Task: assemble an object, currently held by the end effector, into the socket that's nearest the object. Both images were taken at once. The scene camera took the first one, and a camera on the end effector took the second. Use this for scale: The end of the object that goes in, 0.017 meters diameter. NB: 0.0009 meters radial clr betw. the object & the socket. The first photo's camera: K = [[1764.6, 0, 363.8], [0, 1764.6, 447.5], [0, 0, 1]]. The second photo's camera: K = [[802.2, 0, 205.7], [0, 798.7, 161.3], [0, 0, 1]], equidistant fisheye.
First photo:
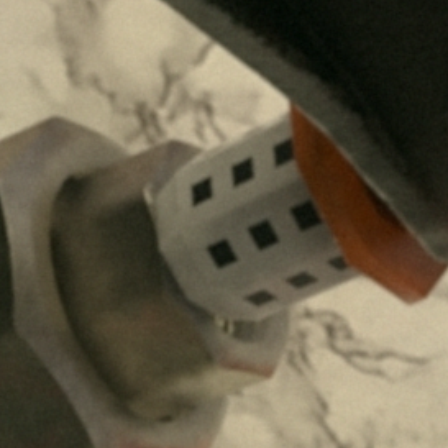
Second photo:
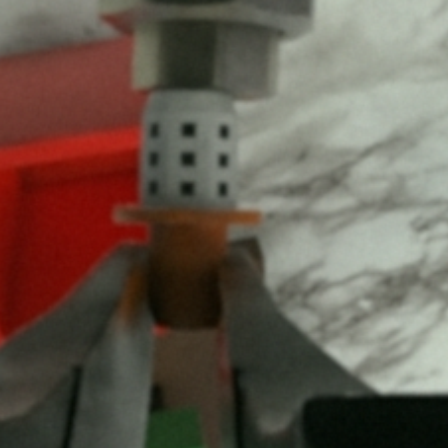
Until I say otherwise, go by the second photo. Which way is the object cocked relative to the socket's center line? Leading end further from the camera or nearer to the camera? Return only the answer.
Further

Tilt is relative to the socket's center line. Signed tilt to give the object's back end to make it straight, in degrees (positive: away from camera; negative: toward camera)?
+3°

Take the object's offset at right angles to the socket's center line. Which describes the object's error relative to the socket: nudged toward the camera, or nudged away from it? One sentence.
It's nudged toward the camera.

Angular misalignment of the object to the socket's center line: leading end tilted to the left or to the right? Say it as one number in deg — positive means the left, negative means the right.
+1
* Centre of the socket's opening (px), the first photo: (229, 257)
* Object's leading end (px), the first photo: (198, 250)
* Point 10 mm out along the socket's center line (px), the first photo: (308, 226)
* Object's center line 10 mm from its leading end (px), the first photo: (276, 214)
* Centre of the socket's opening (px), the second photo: (205, 96)
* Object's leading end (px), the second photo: (191, 95)
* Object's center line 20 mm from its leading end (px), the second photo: (189, 205)
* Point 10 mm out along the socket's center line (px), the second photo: (203, 148)
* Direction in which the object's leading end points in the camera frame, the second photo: [0.02, -1.00, 0.05]
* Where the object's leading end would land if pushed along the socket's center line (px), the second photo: (191, 93)
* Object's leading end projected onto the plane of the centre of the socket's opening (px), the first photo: (195, 251)
